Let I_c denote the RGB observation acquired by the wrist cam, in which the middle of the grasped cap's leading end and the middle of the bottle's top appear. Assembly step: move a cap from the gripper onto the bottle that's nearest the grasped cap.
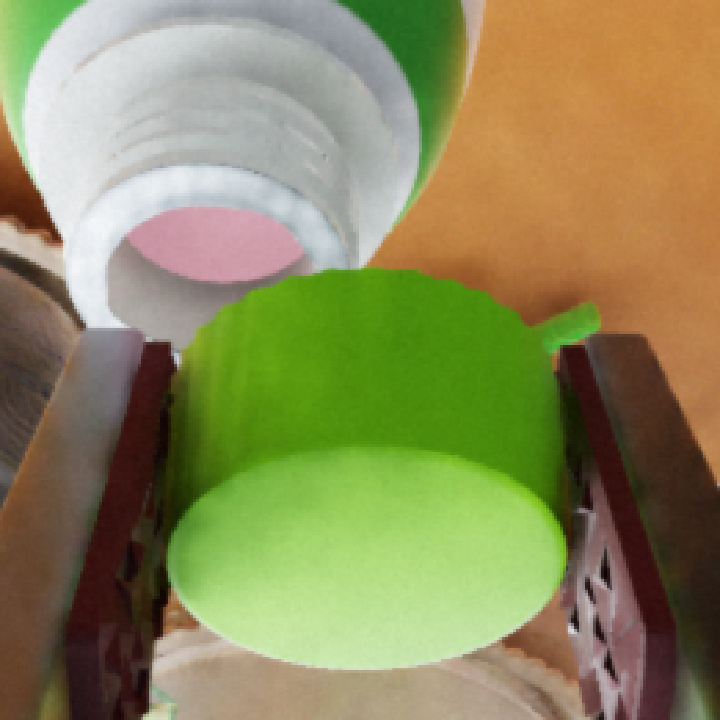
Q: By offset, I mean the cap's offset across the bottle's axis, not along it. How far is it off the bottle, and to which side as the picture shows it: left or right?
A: 13.7 mm to the right
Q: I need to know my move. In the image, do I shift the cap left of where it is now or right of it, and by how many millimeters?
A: Left of it, 13.7 mm
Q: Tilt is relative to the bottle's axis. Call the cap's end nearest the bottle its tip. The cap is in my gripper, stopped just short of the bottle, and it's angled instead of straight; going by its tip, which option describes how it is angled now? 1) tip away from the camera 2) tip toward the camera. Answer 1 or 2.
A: 2
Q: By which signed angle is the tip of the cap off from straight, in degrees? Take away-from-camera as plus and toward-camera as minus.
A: -6°
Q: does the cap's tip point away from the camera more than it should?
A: no
